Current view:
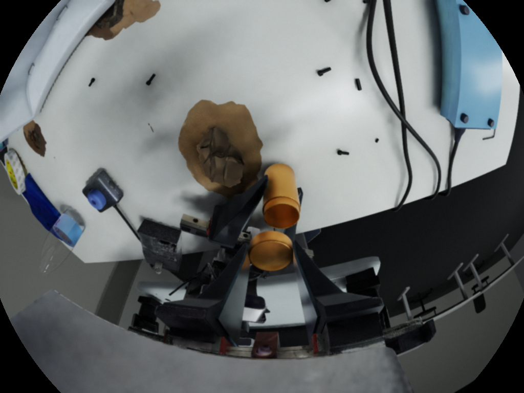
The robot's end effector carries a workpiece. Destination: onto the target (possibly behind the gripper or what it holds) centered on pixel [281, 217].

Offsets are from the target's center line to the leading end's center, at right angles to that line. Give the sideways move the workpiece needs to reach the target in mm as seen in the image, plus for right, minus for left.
+9.1 mm
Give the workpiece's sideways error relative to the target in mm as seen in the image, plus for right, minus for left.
-9.1 mm
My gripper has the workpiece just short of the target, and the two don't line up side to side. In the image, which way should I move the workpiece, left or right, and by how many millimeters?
Right, 9.1 mm
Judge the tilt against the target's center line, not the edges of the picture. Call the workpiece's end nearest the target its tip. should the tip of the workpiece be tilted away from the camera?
no
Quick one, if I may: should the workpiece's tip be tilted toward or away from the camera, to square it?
Toward
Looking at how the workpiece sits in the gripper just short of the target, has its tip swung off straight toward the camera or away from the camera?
Its tip has swung 12° away from the camera.
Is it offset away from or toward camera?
Away
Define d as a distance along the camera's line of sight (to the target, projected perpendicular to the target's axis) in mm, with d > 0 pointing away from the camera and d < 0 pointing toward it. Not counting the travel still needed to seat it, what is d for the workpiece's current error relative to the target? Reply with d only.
4.8
